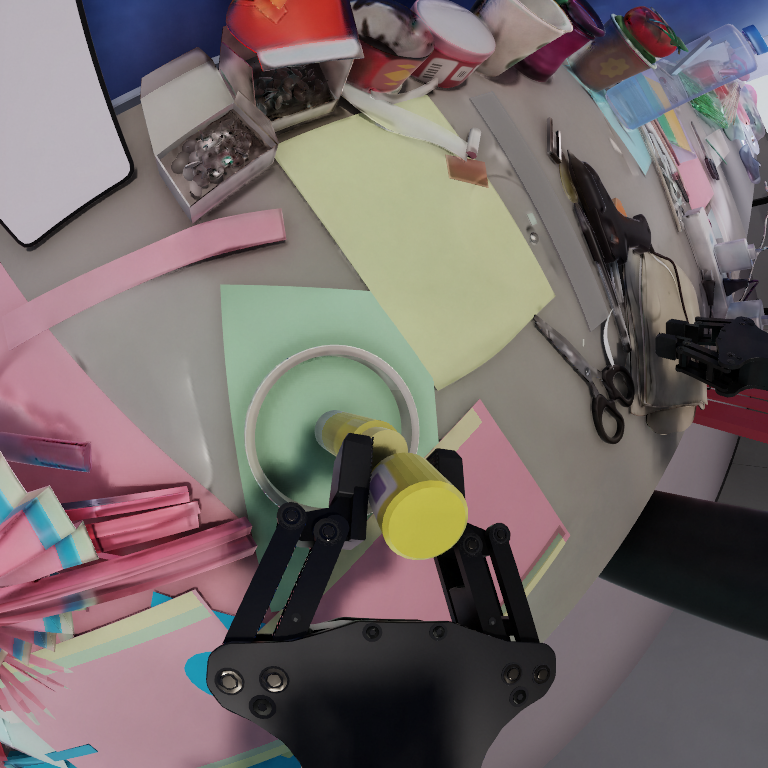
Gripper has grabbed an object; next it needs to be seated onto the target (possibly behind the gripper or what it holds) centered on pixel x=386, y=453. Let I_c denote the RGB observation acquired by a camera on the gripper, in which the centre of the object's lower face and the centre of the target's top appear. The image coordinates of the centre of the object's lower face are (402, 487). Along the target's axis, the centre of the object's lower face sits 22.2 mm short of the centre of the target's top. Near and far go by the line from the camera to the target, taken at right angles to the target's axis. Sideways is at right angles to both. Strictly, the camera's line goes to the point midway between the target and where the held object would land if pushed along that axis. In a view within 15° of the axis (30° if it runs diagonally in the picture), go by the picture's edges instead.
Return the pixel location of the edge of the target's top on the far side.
(405, 462)
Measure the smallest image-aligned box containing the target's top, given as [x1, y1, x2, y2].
[364, 429, 408, 476]
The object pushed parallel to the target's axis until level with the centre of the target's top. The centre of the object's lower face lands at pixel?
(373, 470)
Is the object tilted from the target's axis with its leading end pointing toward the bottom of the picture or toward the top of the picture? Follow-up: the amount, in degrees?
up, 10.5°
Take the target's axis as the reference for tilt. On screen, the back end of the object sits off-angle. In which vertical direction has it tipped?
Down
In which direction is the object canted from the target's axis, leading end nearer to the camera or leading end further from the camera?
further
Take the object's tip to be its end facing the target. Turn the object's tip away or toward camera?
toward
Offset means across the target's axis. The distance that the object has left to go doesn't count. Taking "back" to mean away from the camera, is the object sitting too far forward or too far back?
too far forward
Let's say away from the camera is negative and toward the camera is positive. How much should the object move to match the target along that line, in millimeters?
-1.4 mm
